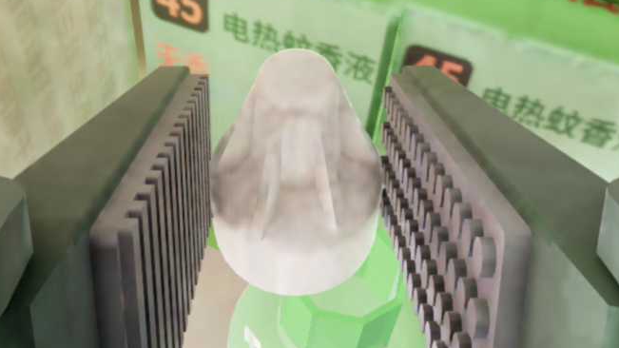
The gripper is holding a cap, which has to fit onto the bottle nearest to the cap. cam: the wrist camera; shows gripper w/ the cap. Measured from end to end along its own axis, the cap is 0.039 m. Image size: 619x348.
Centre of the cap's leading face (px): [295, 220]
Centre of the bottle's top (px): [348, 269]
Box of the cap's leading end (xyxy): [214, 151, 376, 295]
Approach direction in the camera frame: [-0.05, 0.54, 0.84]
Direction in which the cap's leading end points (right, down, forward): [0.01, 0.40, 0.92]
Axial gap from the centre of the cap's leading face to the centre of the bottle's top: 5.3 mm
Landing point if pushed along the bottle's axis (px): [293, 238]
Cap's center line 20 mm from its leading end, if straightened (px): [304, 141]
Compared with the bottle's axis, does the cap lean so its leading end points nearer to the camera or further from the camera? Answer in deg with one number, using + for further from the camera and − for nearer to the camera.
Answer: 9.3
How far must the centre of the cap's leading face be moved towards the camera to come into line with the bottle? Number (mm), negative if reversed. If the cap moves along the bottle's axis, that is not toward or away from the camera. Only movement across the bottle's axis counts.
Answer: 4.3
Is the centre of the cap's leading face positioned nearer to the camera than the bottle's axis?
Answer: No
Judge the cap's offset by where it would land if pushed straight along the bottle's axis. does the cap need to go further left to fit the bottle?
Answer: no
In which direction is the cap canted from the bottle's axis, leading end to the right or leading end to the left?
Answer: Right
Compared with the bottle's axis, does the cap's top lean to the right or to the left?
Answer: Left
